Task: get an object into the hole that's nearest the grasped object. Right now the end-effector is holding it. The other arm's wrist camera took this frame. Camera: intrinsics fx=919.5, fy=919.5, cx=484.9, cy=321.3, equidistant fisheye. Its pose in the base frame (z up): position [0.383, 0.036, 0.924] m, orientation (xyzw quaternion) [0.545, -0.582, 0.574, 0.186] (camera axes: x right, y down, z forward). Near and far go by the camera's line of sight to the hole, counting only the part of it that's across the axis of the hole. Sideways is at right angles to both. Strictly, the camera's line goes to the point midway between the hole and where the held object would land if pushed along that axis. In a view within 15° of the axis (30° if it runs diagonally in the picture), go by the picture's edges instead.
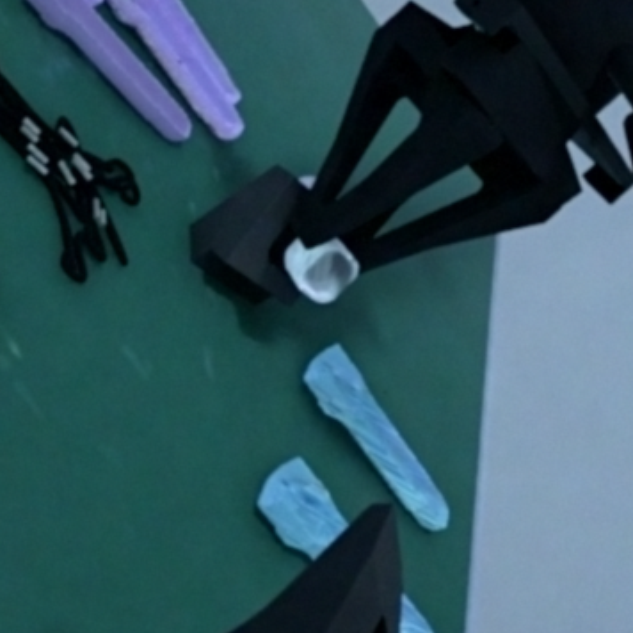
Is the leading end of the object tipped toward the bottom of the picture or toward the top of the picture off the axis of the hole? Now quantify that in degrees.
10 degrees up
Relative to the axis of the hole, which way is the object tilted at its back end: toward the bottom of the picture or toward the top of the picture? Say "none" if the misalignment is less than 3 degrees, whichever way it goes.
Down
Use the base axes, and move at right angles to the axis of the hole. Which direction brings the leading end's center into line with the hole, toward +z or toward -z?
-z
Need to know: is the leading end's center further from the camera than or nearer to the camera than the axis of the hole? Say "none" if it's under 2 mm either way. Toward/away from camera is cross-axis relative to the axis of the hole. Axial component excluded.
Nearer
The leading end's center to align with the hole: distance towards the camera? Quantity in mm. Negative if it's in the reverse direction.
-3.4
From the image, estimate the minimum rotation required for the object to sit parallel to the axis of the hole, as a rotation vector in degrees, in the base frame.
[2, 10, 0]
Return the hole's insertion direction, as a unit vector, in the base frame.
[0.85, -0.17, -0.49]
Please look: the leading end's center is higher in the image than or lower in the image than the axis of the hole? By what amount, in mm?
2.7 mm higher
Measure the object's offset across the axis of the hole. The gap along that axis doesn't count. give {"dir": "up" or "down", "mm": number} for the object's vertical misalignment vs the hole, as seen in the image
{"dir": "up", "mm": 2.7}
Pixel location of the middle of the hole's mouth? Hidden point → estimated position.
(296, 248)
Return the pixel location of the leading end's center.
(309, 249)
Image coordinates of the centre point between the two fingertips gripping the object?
(317, 254)
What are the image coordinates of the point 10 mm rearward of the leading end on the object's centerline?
(321, 265)
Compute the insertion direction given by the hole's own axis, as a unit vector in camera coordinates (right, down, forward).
[-0.63, -0.45, 0.63]
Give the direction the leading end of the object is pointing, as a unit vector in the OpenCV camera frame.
[-0.52, -0.58, 0.63]
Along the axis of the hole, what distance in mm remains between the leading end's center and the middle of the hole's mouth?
10.9 mm
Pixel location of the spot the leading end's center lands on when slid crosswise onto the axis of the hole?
(310, 260)
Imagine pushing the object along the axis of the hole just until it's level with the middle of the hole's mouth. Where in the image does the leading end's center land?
(295, 238)
